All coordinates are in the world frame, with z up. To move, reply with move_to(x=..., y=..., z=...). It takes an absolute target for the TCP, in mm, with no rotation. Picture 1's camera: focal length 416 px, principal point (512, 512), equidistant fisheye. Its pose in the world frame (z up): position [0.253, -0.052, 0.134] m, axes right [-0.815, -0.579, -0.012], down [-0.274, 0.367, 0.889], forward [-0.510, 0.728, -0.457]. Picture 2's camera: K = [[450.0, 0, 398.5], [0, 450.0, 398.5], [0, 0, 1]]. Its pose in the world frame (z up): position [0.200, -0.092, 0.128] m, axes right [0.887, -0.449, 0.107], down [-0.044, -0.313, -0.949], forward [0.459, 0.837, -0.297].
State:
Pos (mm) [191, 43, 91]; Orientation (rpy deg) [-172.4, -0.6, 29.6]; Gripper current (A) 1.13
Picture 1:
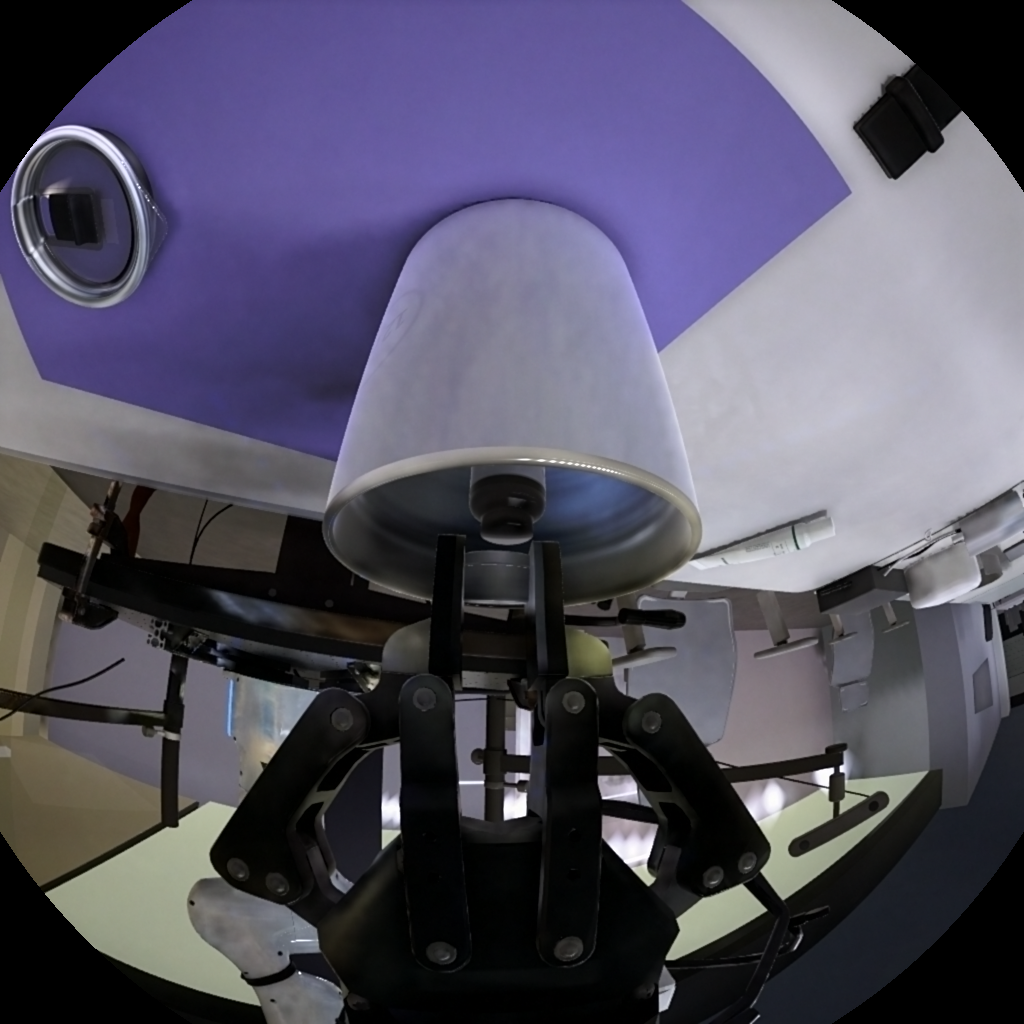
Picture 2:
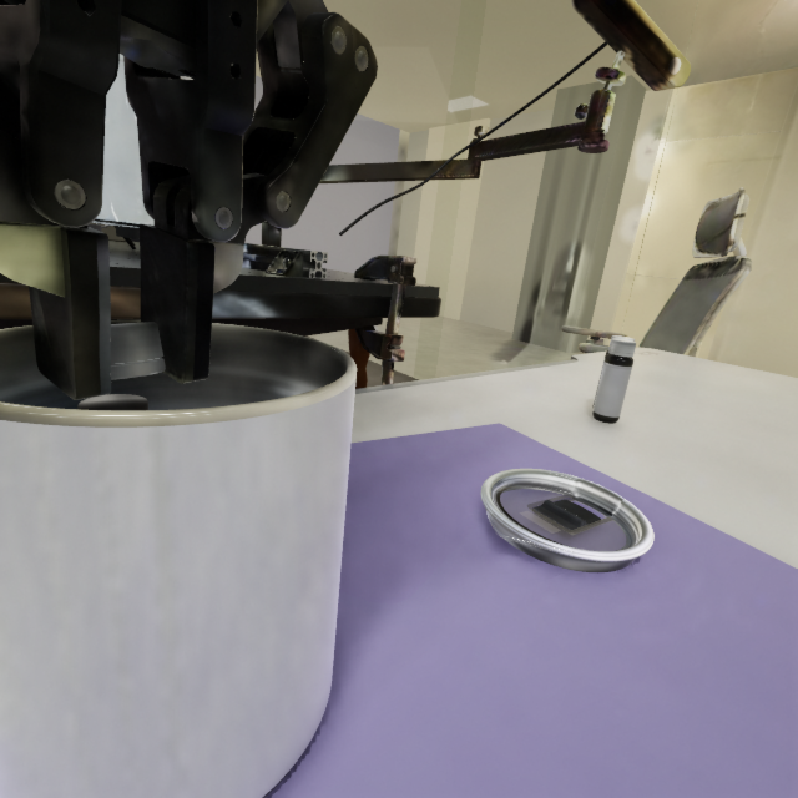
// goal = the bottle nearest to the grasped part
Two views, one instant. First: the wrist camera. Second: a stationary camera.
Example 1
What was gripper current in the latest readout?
1.13 A
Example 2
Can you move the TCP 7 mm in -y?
move_to(x=191, y=36, z=91)
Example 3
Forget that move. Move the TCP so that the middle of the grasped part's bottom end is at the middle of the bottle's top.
move_to(x=189, y=41, z=84)
